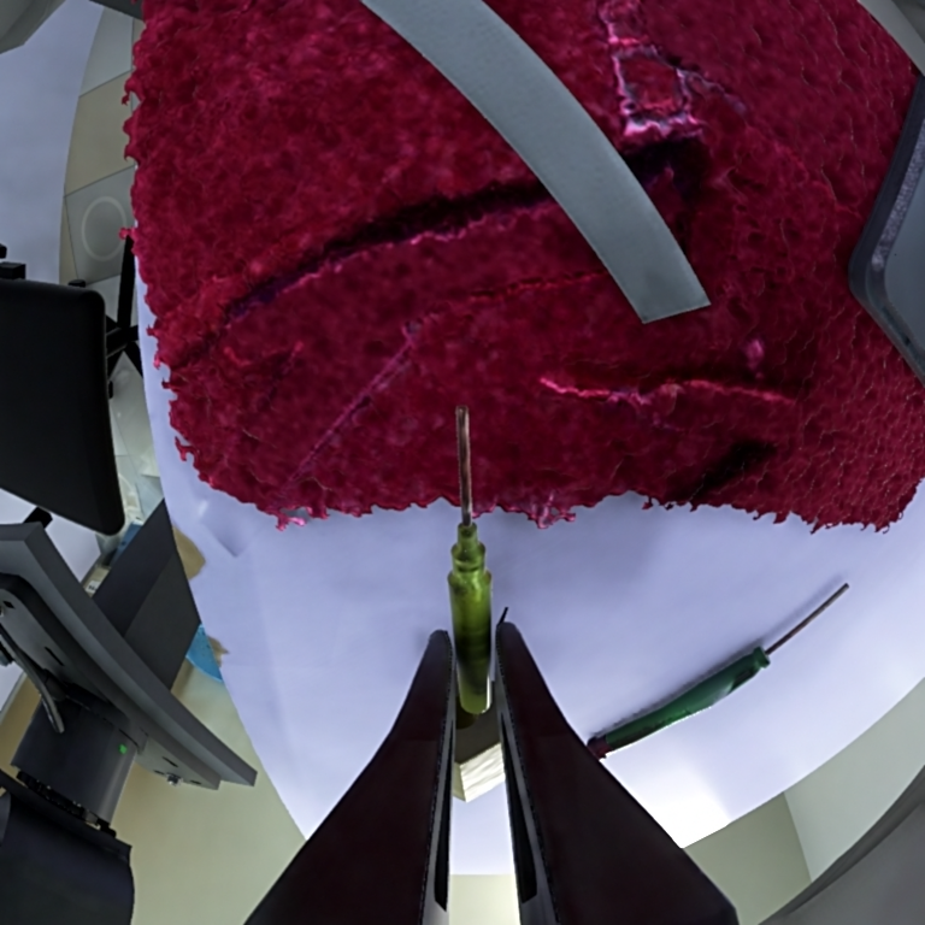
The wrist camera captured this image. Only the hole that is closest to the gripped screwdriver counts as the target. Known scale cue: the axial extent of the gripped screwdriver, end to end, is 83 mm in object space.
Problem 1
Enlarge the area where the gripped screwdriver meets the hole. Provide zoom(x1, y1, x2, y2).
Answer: zoom(420, 580, 600, 760)
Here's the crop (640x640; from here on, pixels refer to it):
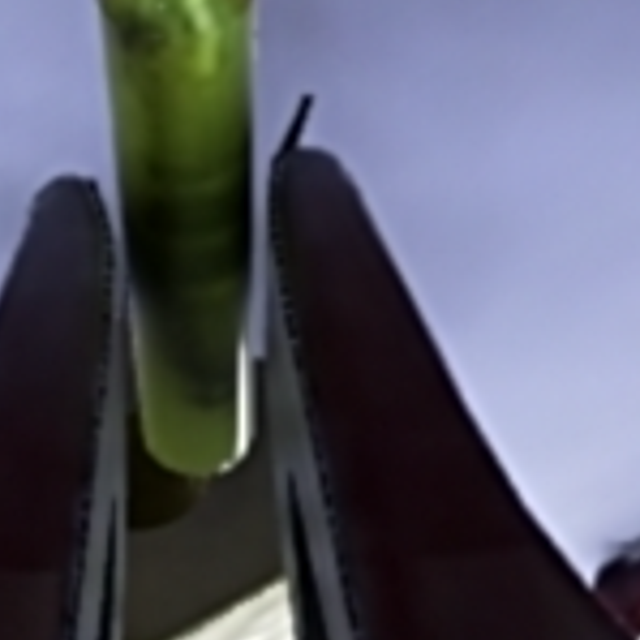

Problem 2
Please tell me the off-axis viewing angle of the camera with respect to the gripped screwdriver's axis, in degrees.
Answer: 31.4°

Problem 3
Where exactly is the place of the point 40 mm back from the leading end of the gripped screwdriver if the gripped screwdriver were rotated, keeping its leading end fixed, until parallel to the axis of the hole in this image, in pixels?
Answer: (176, 104)

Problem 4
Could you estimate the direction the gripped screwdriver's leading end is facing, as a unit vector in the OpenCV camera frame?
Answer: [0.05, 0.88, 0.48]

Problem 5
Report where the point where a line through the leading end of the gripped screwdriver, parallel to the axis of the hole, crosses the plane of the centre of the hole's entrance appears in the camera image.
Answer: (203, 507)

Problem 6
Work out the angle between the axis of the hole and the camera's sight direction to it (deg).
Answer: 27.2°

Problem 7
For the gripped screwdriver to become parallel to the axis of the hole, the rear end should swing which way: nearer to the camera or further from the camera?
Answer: Nearer

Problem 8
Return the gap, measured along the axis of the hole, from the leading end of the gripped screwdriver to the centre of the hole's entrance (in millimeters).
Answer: 13.3 mm

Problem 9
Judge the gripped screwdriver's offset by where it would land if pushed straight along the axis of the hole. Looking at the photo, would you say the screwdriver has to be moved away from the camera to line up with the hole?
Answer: Yes

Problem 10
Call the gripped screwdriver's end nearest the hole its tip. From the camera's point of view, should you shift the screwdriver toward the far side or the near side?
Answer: The far side

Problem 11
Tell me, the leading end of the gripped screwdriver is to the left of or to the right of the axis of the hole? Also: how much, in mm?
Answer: Right, 5.1 mm

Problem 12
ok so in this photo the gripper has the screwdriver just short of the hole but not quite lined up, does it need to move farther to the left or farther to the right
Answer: farther to the left

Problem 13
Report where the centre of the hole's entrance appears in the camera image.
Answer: (137, 471)

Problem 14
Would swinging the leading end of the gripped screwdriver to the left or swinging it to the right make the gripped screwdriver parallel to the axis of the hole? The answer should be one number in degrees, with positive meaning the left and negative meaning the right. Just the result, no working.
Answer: -0.6

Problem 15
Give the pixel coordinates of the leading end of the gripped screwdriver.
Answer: (198, 433)
